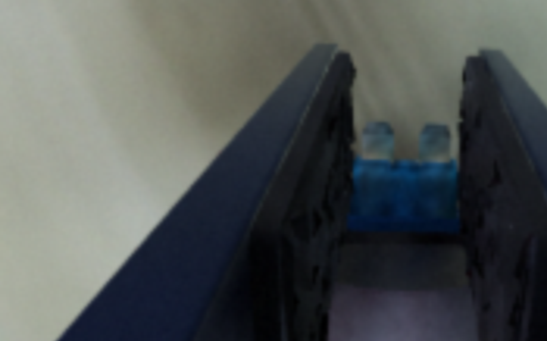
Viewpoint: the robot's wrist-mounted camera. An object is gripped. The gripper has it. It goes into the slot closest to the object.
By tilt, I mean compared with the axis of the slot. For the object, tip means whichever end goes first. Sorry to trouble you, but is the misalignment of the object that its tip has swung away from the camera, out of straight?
Yes
